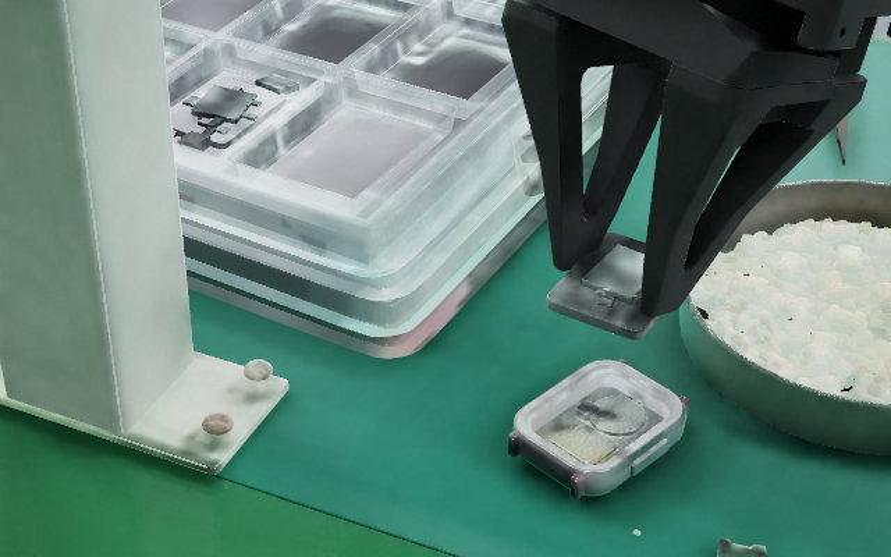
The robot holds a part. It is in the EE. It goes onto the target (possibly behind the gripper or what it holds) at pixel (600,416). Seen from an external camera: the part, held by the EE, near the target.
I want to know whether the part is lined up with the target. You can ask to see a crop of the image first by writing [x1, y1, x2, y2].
[450, 180, 810, 540]
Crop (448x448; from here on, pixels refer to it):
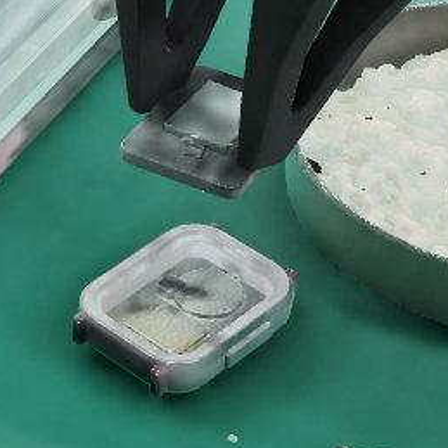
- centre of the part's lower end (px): (213, 135)
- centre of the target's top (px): (186, 294)
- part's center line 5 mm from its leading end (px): (215, 117)
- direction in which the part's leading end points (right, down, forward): [0.00, 0.80, 0.60]
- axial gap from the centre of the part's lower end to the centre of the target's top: 32 mm
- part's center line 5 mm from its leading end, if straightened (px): (215, 117)
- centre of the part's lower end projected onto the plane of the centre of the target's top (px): (204, 248)

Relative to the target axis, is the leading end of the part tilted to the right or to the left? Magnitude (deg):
0°

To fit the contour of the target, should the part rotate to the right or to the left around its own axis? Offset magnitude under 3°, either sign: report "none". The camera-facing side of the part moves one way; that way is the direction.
left

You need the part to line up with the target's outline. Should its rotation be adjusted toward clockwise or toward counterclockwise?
It should be adjusted toward clockwise.

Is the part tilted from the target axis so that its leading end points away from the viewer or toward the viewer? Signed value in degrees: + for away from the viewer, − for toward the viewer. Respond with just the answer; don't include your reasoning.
+1

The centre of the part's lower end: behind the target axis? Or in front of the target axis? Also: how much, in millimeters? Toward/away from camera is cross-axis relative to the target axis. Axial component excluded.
17 mm behind

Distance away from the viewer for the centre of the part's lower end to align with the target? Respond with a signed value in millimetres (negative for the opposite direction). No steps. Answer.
-17
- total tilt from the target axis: 1°
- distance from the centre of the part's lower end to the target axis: 17 mm
